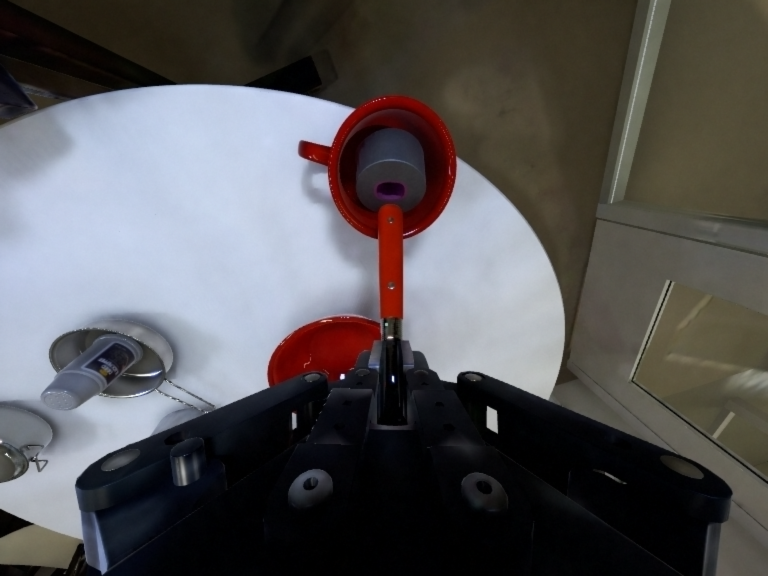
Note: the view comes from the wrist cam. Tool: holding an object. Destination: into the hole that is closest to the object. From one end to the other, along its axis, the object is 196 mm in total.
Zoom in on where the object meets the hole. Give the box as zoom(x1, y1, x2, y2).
zoom(330, 170, 440, 280)
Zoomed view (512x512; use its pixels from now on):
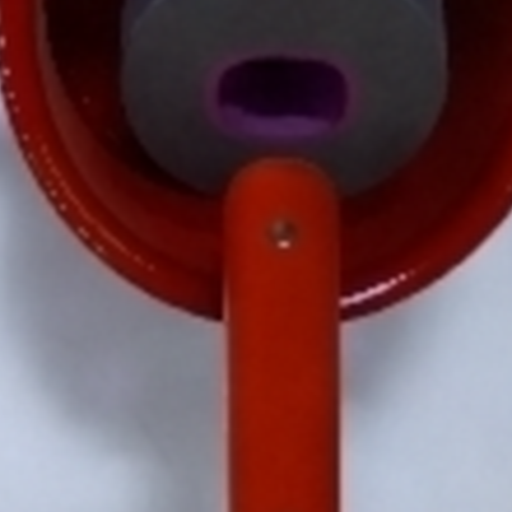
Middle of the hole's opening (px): (282, 98)
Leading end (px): (280, 168)
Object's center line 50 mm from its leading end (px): (283, 441)
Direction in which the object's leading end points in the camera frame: [0.00, -0.91, 0.42]
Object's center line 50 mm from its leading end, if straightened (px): (279, 442)
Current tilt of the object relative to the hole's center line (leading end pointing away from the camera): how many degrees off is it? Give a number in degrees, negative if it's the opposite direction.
0.2
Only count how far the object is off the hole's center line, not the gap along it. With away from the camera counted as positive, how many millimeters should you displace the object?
-3.0 mm
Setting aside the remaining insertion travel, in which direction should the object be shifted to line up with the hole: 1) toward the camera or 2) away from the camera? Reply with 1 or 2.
1
